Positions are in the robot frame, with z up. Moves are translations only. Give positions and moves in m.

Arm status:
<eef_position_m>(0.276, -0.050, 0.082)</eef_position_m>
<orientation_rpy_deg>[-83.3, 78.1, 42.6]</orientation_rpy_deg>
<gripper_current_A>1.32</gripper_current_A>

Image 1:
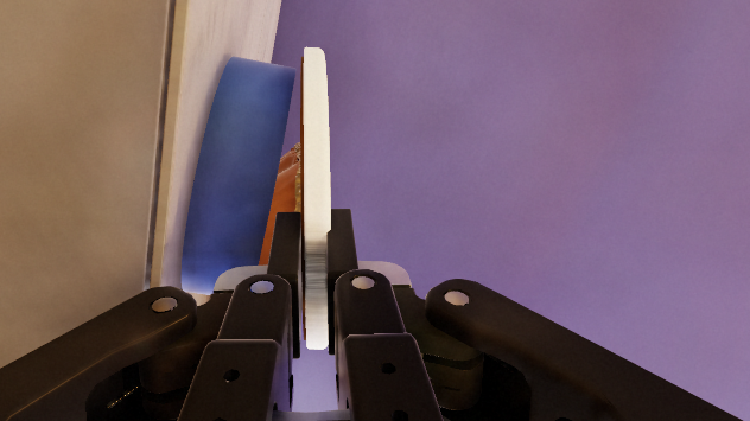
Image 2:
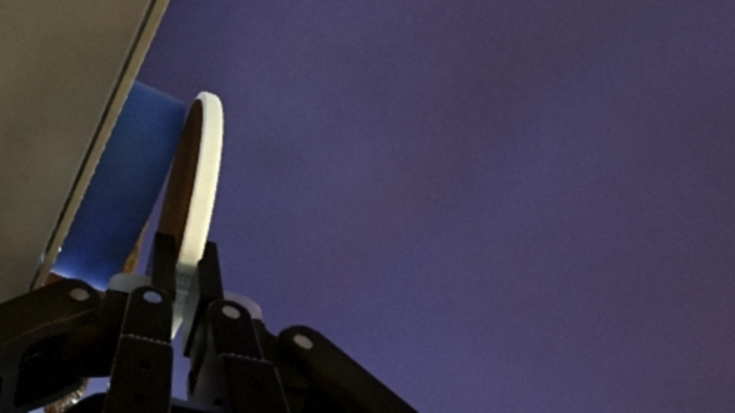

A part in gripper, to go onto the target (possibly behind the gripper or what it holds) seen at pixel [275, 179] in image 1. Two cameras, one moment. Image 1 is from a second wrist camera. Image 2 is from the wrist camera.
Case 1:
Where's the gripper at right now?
(0.276, -0.050, 0.082)
